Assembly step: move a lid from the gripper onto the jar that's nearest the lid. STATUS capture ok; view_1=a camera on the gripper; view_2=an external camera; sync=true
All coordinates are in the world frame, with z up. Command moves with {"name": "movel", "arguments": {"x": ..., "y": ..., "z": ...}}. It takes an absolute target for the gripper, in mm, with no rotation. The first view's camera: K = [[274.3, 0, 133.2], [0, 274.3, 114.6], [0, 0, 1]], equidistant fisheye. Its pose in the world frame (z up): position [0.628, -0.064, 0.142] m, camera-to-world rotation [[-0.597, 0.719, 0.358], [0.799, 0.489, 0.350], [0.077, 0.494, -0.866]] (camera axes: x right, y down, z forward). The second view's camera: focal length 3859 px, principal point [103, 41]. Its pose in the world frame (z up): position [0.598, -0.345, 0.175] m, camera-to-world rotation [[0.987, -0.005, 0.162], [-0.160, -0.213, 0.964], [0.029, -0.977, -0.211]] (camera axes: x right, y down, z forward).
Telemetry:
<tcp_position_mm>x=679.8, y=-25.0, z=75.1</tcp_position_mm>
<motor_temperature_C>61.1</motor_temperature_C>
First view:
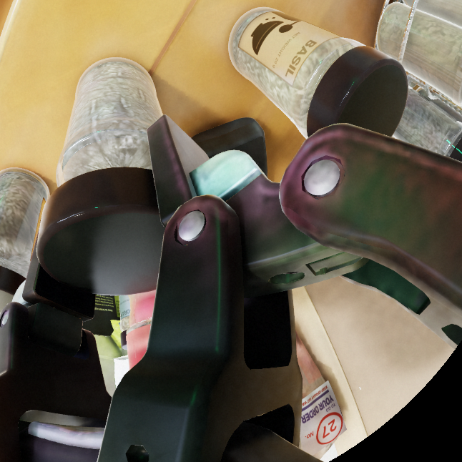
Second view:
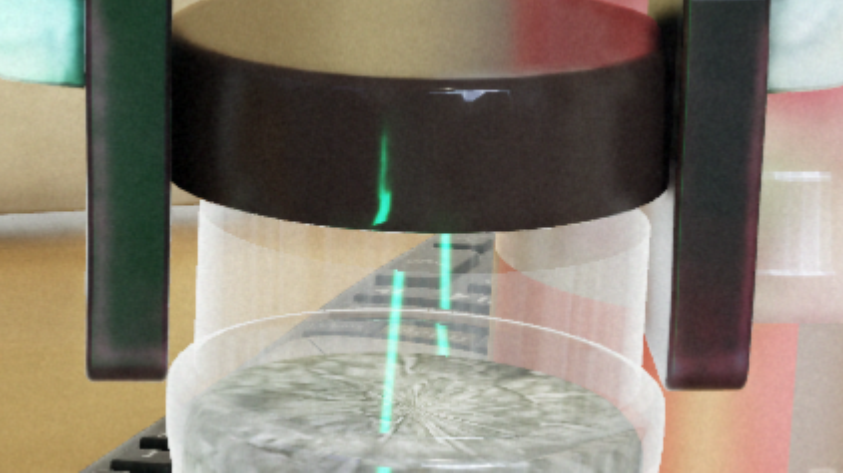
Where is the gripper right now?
x=679.8, y=-25.0, z=75.1
